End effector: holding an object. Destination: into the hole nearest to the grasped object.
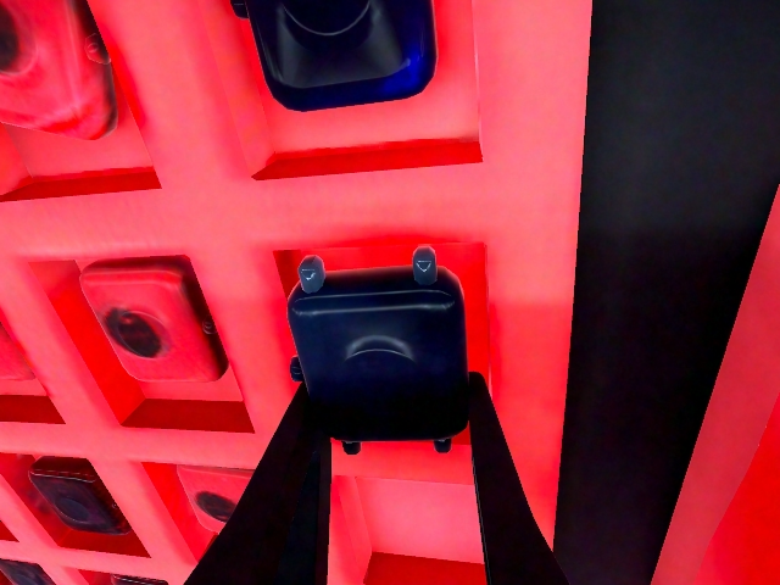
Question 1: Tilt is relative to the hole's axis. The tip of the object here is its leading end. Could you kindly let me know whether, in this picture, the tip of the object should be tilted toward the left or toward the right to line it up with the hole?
The tip should be tilted toward the right.

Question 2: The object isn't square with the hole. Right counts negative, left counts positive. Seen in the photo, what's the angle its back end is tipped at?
-5.6°

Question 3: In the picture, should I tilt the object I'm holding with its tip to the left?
No

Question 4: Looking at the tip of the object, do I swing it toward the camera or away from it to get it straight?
Toward

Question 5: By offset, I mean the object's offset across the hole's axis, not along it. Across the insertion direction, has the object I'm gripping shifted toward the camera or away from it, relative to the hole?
It has shifted toward the camera.

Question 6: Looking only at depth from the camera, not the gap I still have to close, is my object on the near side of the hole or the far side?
It's on the near side.

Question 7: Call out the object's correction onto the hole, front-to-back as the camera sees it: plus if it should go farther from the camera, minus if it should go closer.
+11.2 mm
